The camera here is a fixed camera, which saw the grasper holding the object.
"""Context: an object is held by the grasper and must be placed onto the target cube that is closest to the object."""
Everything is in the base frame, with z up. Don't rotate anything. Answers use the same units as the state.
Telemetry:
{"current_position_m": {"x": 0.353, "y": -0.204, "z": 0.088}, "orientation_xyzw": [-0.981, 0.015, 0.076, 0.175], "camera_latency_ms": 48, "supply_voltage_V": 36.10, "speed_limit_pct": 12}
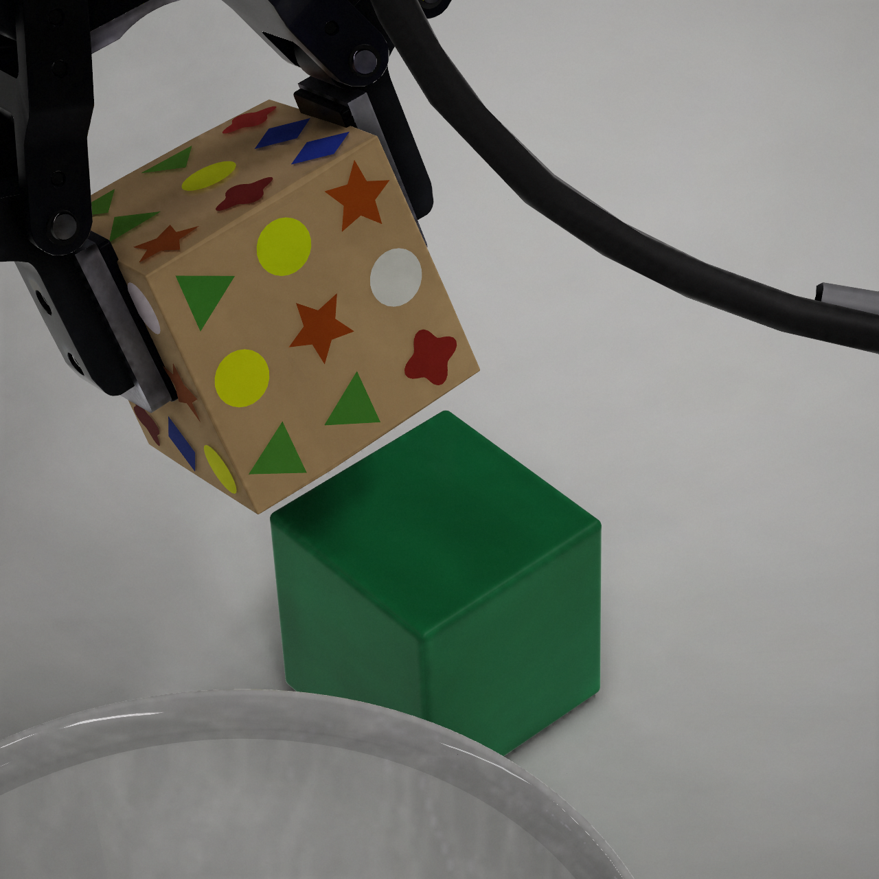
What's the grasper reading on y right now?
-0.204 m
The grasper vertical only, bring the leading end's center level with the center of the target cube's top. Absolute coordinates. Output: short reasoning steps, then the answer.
Now at {"x": 0.353, "y": -0.204, "z": 0.088}
Move by {"x": 0.000, "y": 0.000, "z": -0.020}
x: 0.353 + 0.000 = 0.353
y: -0.204 + 0.000 = -0.204
z: 0.088 - 0.020 = 0.068
Answer: {"x": 0.353, "y": -0.204, "z": 0.068}
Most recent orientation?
[-0.981, 0.015, 0.076, 0.175]
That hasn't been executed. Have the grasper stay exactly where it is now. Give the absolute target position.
{"x": 0.353, "y": -0.204, "z": 0.088}
